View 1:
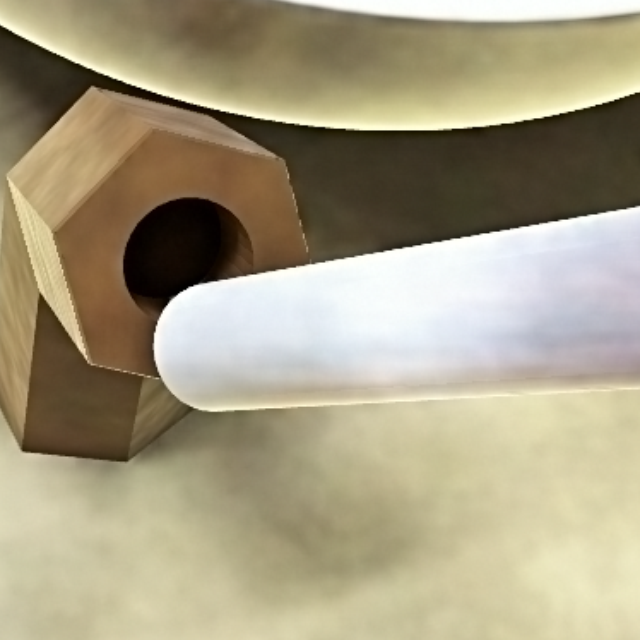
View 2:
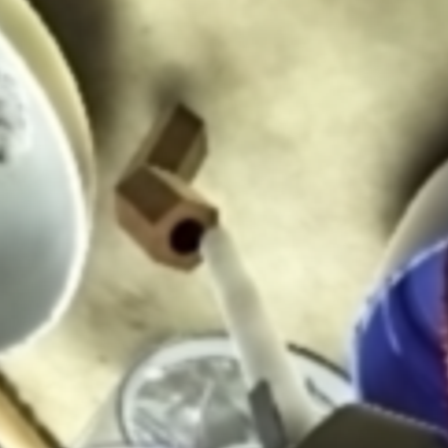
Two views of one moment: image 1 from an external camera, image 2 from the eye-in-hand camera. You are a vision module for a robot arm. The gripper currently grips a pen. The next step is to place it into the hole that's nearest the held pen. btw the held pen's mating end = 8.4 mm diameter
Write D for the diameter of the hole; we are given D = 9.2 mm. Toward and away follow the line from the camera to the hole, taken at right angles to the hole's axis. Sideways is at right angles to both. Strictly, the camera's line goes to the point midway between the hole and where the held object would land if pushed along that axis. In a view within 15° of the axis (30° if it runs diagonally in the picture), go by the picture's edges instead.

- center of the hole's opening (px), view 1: (188, 263)
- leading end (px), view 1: (209, 347)
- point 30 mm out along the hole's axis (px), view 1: (293, 361)
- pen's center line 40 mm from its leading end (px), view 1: (542, 308)
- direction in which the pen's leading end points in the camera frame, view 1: [-0.45, 0.10, 0.89]
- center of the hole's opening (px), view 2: (187, 236)
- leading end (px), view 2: (217, 244)
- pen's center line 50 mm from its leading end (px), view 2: (247, 317)
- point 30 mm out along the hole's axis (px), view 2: (242, 287)
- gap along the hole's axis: 8.9 mm
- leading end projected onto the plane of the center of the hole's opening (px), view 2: (202, 230)
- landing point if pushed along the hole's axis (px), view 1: (182, 319)
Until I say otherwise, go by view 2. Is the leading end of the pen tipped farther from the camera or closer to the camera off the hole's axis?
farther
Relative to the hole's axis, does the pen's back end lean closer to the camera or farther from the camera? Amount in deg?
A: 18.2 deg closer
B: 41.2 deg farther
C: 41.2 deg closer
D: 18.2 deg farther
A
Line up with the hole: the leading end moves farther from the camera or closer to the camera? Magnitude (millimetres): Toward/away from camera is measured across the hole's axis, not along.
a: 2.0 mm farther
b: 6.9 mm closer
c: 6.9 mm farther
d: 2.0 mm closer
d
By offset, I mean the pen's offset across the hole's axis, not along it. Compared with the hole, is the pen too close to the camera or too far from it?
Too far
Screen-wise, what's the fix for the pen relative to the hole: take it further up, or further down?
Take it further down on the screen.
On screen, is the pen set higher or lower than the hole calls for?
higher
